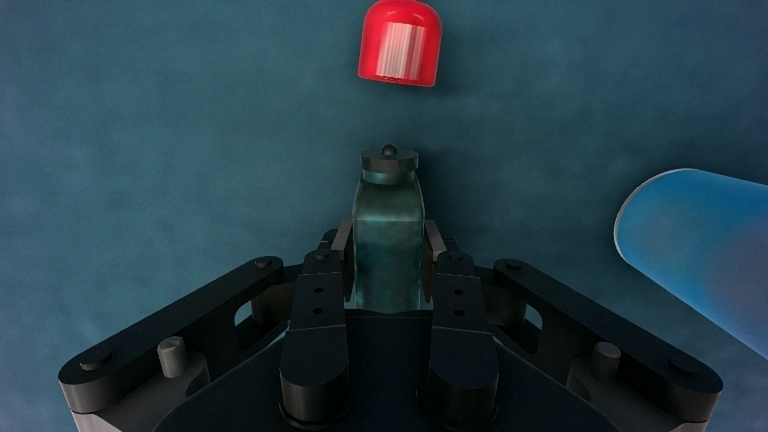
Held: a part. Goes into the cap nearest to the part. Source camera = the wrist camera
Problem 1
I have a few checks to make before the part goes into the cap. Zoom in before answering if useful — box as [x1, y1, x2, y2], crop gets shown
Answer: [300, 20, 600, 320]
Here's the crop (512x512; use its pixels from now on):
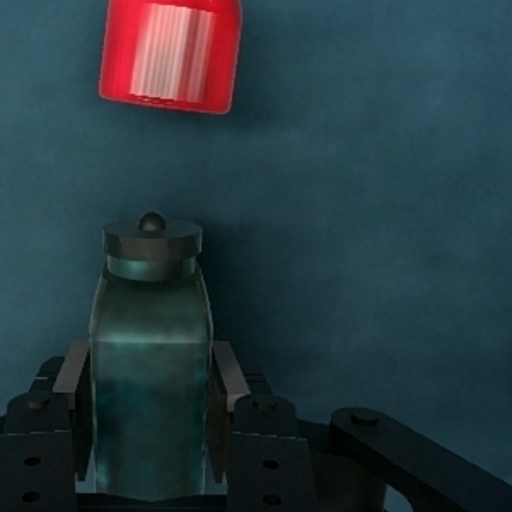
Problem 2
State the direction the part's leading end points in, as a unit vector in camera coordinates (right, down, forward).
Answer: [0.01, -0.93, -0.38]
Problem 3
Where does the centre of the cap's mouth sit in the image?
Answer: (164, 105)
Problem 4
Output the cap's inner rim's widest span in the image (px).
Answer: 113 px
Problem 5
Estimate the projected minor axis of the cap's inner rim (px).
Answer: 3 px
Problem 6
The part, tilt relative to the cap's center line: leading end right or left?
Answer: Left
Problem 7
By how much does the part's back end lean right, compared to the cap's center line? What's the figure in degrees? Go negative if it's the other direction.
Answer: +7
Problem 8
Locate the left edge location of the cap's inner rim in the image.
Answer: (107, 98)
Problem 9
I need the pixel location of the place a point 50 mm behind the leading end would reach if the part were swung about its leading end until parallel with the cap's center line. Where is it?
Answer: (128, 397)
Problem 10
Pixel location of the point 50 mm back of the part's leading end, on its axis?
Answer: (150, 400)
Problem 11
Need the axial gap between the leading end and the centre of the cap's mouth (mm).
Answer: 23.1 mm
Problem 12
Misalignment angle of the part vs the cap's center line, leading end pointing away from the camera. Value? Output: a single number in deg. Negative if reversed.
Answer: +1
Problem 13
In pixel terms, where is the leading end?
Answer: (152, 211)
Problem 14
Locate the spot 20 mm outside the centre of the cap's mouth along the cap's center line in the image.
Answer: (152, 198)
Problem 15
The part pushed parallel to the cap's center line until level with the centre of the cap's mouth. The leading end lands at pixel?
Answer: (166, 105)
